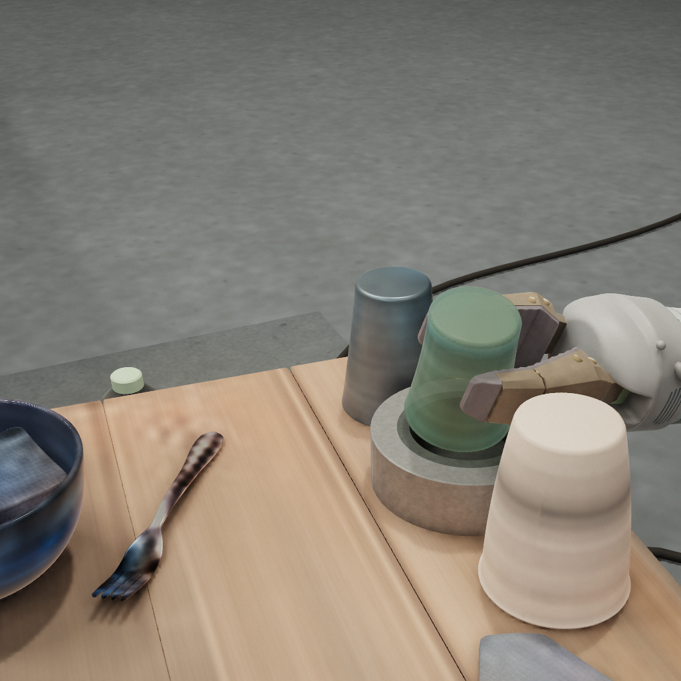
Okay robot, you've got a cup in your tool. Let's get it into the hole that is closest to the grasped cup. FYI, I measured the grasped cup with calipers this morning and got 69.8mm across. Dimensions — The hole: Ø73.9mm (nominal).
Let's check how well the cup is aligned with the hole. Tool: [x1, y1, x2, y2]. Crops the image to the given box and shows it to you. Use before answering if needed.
[340, 260, 580, 500]
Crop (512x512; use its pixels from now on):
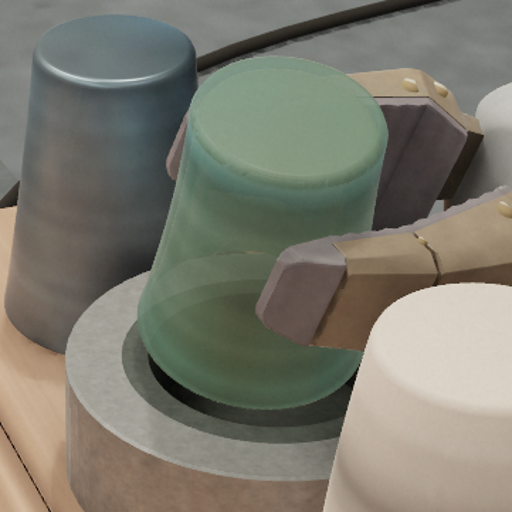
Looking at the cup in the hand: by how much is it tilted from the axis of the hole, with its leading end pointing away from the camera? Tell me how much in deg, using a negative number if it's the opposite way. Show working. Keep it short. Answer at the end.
If it were straight, the cup would be seen about 57° from end-on
It's seen about 45° from end-on
Its upper end leans 57 - 45 = 12° toward the camera, so its leading end points away from the camera
So: +12
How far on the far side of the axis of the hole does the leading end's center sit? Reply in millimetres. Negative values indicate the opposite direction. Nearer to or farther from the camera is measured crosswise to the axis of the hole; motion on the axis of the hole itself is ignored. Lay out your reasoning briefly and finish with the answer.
Leading end at (250, 326), hole at (269, 357)
Gap along the axis ≈ 9.5 mm
Pushed straight in, it lands at (249, 352)
Its miss has a component of 3.7 px away from the camera
Scale that way ≈ 1.8 px/mm
Offset = 3.7 / 1.8 = 2.1 mm
So: +2.1
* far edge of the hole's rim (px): (271, 293)
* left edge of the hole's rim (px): (148, 350)
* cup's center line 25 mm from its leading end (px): (261, 267)
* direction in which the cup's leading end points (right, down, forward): [-0.06, 0.74, 0.67]
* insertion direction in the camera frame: [0.02, 0.87, 0.48]
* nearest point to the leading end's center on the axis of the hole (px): (270, 330)
